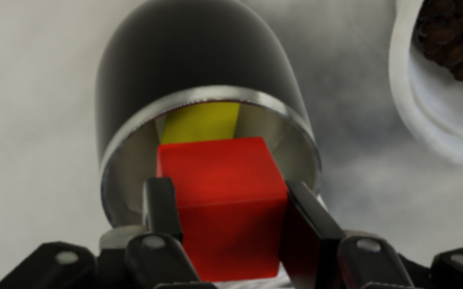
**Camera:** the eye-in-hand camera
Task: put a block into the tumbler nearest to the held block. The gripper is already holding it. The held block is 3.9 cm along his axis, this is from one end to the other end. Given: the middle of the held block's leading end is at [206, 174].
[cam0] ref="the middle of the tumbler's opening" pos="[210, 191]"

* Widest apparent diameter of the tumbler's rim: 214 px
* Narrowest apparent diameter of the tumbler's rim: 161 px
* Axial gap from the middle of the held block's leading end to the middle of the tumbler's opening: 4.7 mm
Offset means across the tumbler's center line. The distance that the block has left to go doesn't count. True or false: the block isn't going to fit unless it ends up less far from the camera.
False
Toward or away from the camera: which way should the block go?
Away from the camera
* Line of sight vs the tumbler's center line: 41 deg
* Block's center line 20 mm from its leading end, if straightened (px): [214, 214]
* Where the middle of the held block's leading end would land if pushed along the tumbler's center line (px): [204, 166]
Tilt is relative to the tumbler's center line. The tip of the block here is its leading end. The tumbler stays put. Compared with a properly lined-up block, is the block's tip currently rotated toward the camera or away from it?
The tip is rotated 3° away from the camera.
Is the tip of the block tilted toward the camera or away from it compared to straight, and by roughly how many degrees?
Away from the camera, 3°
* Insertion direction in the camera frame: [-0.02, -0.58, 0.82]
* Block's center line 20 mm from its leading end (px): [214, 212]
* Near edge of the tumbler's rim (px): [193, 103]
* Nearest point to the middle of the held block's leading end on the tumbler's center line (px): [212, 199]
